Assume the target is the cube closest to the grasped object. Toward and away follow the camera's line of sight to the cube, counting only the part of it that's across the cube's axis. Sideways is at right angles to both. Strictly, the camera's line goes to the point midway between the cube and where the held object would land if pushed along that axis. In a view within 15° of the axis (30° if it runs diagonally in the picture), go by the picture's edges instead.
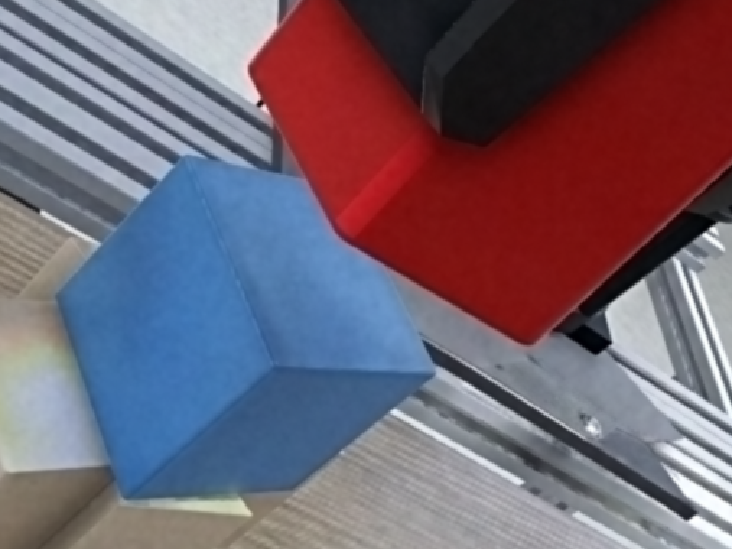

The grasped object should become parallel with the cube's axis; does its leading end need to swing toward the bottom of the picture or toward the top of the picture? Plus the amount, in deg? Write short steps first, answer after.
Leading end at (416, 180)
10 mm back along its center line: (478, 114)
If it were straight, that would be at (482, 119)
The difference has a component of 6.6 px toward the top of the picture
At about 9.83 px/mm, that's 6.6 / 9.83 = 0.7 mm
Its tail end leans asin(0.7 / 10) = 4° that way, so its leading end points toward the bottom of the picture
So: Up, 4 deg
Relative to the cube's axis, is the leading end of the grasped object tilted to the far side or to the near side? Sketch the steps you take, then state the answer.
If it were straight, the grasped object would be seen about 65° from end-on
It's seen about 67° from end-on
Its tail end leans 67 - 65 = 2° to the far side, so its leading end points to the near side
So: Near side
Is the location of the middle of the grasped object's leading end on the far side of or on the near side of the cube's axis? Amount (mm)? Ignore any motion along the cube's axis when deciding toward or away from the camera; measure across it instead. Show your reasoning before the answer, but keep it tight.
Leading end at (416, 180), cube at (315, 264)
Gap along the axis ≈ 23.7 mm
Pushed straight on, it lands at (278, 308)
Its miss has a component of 57.0 px to the near side
Scale that way ≈ 4.5 px/mm
Offset = 57.0 / 4.5 = 12.7 mm
So: Near side, 12.7 mm
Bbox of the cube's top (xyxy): [182, 149, 442, 374]
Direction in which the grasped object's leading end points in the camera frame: [-0.61, 0.67, 0.42]
